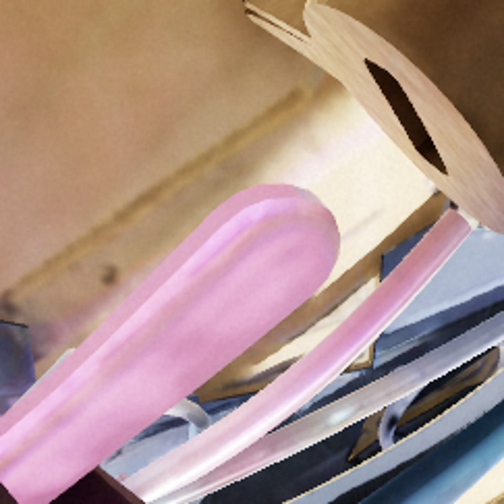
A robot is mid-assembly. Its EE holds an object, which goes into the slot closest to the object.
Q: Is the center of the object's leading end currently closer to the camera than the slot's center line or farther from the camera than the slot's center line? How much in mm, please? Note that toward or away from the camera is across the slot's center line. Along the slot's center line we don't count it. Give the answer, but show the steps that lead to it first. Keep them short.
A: Leading end at (327, 205), slot at (409, 120)
Gap along the axis ≈ 9.4 mm
Pushed straight in, it lands at (419, 117)
Its miss has a component of 8.9 px closer to the camera
Scale that way ≈ 3.06 px/mm
Offset = 8.9 / 3.06 = 2.9 mm
=> closer, 2.9 mm

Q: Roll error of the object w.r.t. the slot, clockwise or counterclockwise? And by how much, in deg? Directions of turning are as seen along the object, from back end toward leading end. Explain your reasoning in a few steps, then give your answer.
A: Across its leading end, its midline runs from (316, 194) to (338, 217)
Matched to the slot, that would run from (316, 194) to (338, 218)
So it's rolled about 2° counterclockwise
=> counterclockwise, 2 deg

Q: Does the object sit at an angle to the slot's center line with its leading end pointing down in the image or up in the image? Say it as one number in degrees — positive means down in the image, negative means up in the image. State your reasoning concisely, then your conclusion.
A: Leading end at (327, 205)
30 mm back along its center line: (45, 449)
If it were straight, that would be at (47, 454)
The difference has a component of 4.1 px up in the image
At about 11.76 px/mm, that's 4.1 / 11.76 = 0.3 mm
Its back end leans asin(0.3 / 30) = 1° that way, so its leading end points down in the image
=> +1
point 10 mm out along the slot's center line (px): (317, 208)
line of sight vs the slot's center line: 77 deg
